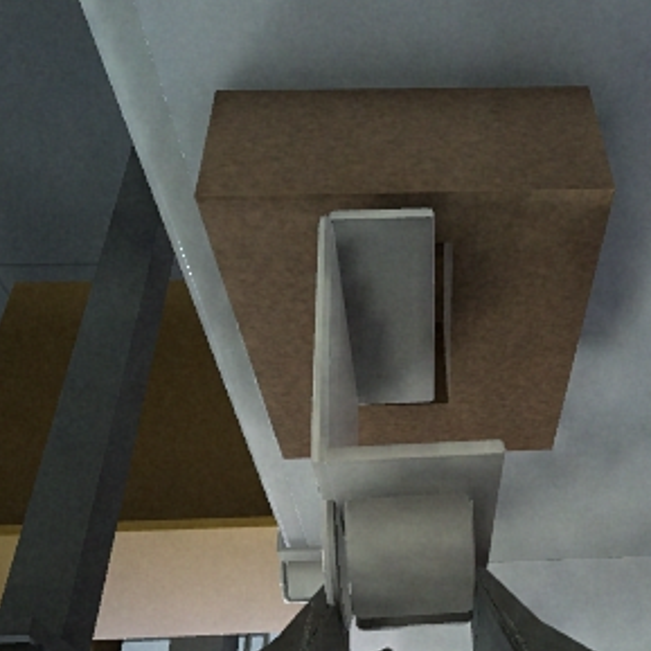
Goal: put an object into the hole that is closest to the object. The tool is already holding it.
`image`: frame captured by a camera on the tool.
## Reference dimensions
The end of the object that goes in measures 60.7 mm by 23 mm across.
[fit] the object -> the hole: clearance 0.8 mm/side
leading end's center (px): x=385, y=316
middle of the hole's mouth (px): x=405, y=335
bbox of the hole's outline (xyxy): [346, 242, 452, 406]
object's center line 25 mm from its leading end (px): x=387, y=400

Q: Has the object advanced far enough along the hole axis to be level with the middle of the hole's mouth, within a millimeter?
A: no
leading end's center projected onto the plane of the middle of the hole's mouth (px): x=384, y=277
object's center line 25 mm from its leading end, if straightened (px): x=385, y=400

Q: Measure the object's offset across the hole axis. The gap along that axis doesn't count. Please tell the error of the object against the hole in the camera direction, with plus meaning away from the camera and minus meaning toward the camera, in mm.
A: -20.4 mm

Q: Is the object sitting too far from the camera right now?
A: No

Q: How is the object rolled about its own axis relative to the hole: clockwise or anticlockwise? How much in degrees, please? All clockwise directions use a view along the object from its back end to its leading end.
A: 0°

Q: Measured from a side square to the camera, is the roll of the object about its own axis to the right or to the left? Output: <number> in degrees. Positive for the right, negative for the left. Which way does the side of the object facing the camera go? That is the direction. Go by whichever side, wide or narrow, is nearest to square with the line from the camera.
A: -2
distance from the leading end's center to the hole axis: 21.0 mm
